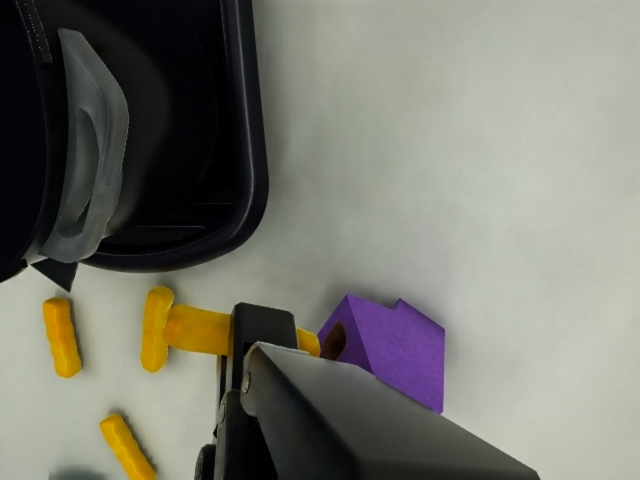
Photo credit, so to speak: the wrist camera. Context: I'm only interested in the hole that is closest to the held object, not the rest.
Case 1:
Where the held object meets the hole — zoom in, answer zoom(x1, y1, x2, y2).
zoom(190, 230, 390, 430)
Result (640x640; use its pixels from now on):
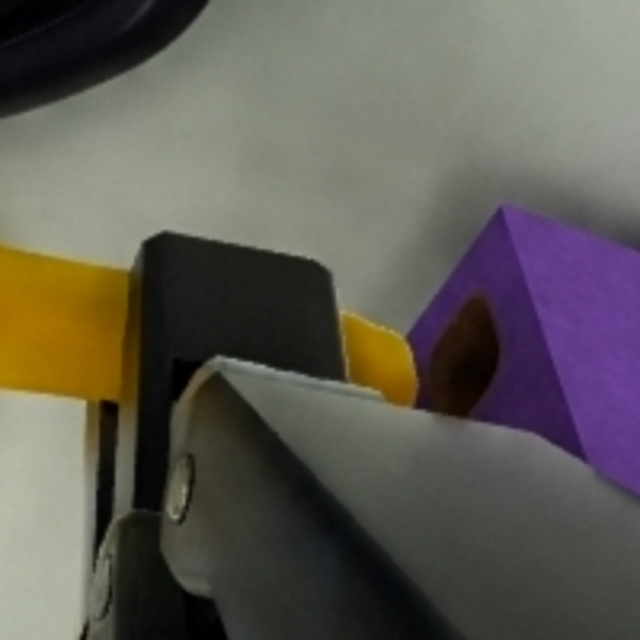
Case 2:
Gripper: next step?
Tilt the held object's back end 4 degrees up in the image and 5 degrees towards the camera, pivoting on its leading end. Move the held object 5.2 mm up in the image and 7.3 mm away from the camera. Then slide it straight in.
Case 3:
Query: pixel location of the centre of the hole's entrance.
[462, 363]
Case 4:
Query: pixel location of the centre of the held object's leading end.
[404, 393]
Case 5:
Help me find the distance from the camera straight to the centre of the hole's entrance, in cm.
16.7 cm
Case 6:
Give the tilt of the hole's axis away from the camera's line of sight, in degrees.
61
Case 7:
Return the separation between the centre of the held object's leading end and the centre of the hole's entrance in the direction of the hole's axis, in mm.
10.3
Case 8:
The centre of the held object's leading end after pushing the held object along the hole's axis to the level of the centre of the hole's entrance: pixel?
[479, 414]
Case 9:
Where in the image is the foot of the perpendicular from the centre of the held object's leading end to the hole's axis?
[390, 341]
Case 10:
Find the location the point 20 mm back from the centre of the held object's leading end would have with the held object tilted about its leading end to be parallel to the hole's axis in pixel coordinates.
[247, 348]
